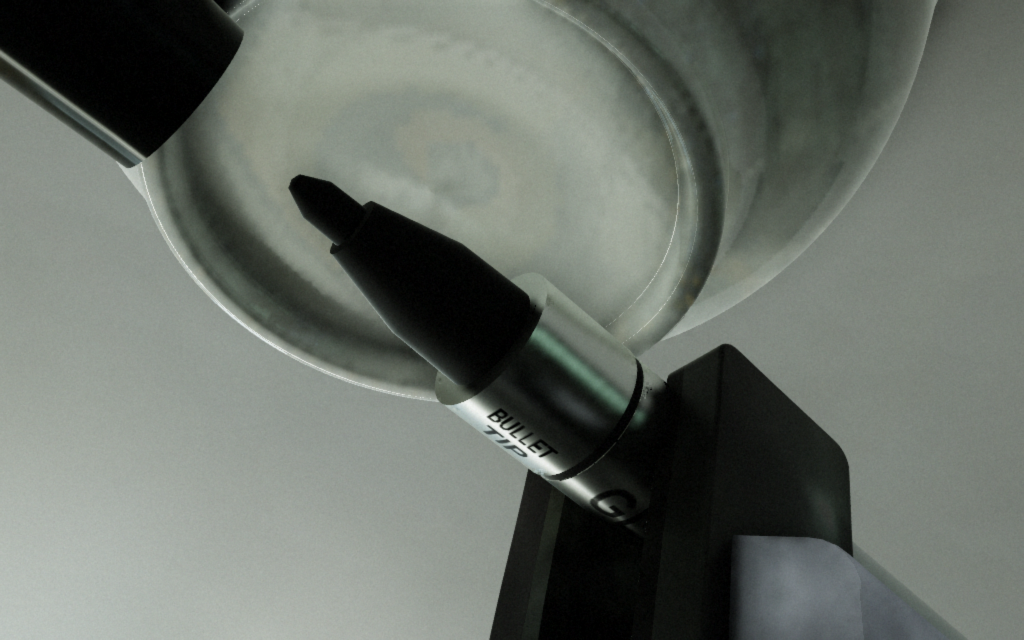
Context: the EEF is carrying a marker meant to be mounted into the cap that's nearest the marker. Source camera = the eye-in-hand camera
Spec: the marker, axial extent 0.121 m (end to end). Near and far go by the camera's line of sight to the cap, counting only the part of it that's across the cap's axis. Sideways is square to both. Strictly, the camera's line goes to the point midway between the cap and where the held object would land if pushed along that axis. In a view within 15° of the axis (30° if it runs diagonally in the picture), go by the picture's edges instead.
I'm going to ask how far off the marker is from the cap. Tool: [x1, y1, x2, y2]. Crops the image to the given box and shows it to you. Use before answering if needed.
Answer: [90, 0, 560, 470]
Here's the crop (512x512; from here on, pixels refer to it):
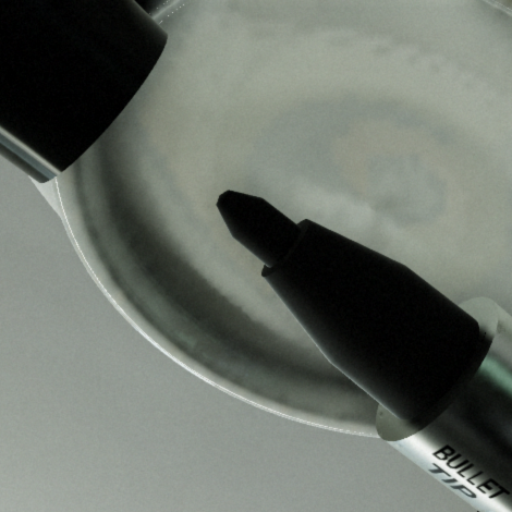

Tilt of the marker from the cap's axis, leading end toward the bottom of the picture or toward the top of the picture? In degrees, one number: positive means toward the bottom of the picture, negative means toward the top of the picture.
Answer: 1

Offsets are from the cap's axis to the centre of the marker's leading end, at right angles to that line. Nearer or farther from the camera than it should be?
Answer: nearer

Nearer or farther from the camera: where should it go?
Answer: farther

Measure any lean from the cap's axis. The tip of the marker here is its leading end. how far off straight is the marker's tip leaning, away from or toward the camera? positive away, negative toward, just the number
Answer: +7°
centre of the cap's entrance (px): (101, 105)
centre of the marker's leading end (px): (219, 195)
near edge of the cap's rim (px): (114, 116)
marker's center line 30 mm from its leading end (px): (485, 407)
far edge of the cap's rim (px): (90, 96)
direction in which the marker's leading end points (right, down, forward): [-0.71, -0.58, -0.39]
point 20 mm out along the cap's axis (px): (288, 260)
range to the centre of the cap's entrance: 10.0 cm
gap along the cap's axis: 10.6 mm
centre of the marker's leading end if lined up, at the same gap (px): (204, 191)
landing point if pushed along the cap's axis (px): (113, 107)
